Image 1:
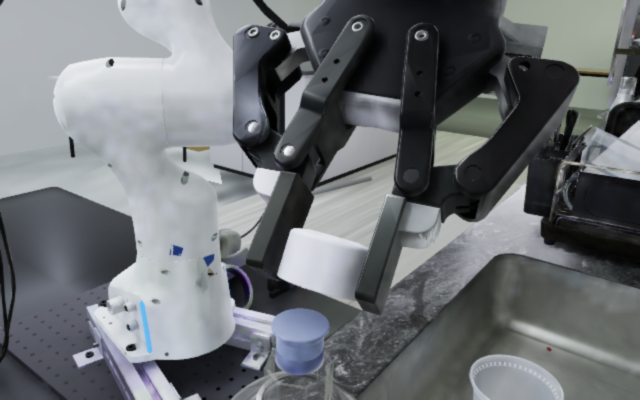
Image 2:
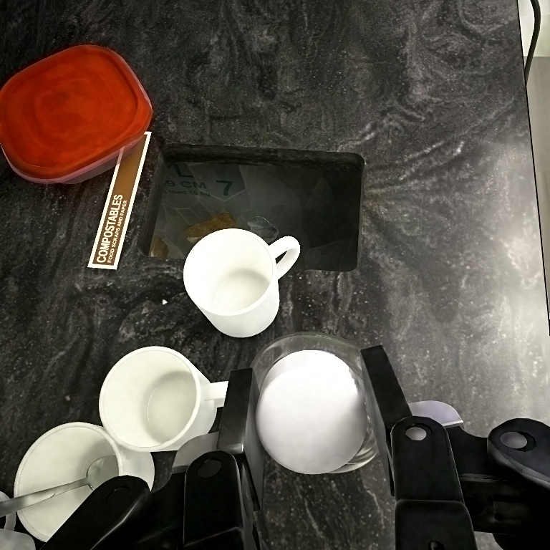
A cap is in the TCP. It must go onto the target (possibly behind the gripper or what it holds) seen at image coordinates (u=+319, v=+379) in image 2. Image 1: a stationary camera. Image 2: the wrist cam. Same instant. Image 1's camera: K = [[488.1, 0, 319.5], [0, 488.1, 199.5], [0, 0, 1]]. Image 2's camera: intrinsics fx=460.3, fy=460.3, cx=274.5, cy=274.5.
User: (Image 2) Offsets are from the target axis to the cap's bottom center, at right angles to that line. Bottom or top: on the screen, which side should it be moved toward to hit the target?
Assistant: top
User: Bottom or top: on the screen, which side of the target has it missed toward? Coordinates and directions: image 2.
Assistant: bottom
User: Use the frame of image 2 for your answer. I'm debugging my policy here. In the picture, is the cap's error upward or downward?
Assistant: Downward
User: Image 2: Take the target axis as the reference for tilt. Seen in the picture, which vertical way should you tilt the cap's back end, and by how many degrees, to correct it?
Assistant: Up, 27°
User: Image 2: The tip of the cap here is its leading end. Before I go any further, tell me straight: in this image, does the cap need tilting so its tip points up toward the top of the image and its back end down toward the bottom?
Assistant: No
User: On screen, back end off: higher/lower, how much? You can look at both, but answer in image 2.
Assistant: Lower, 27°
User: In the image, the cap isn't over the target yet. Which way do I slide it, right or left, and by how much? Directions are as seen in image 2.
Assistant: Right, 3.0 mm
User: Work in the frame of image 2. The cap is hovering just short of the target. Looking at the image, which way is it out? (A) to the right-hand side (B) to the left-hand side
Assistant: B
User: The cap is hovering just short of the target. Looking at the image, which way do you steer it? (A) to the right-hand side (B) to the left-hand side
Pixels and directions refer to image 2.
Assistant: A
